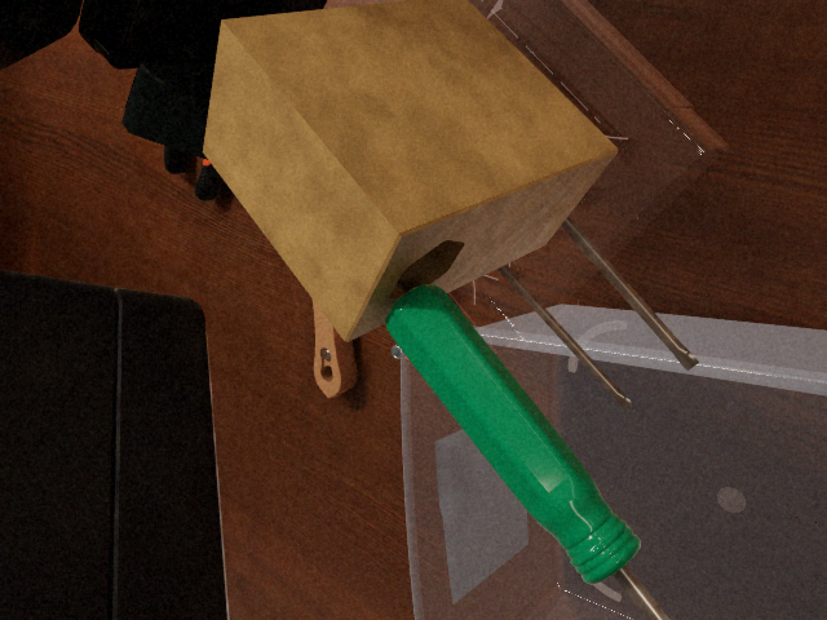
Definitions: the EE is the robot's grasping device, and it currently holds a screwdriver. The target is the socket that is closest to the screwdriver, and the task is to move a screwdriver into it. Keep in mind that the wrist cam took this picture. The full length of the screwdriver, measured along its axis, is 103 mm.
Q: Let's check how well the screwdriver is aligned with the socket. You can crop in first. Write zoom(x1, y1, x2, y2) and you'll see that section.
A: zoom(240, 180, 590, 530)
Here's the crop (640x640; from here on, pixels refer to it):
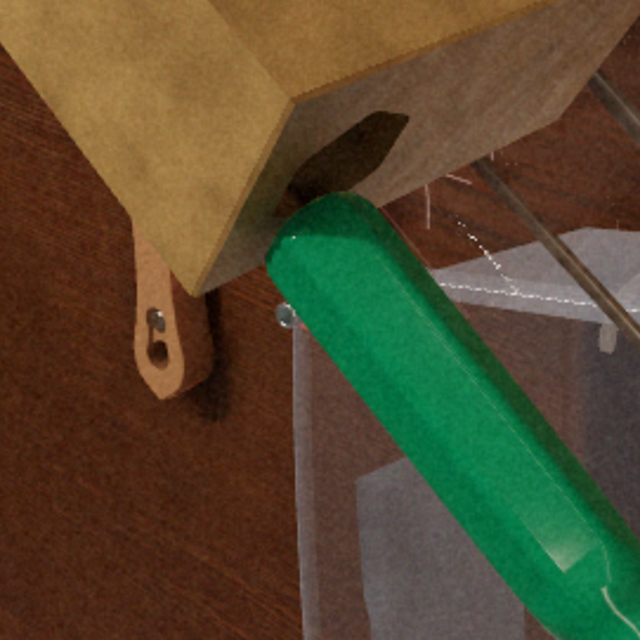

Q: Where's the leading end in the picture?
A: (303,217)

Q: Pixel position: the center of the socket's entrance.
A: (341,166)

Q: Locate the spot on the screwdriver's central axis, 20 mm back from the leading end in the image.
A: (436,387)

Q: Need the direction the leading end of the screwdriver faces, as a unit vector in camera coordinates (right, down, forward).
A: [-0.59, -0.75, 0.28]

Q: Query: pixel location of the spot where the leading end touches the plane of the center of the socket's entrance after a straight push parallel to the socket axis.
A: (294,206)

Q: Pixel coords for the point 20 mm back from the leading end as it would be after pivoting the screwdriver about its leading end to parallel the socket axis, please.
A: (438,385)

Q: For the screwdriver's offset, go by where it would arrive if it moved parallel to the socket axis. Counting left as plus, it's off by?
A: 5.7 mm

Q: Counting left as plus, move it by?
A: -5.7 mm
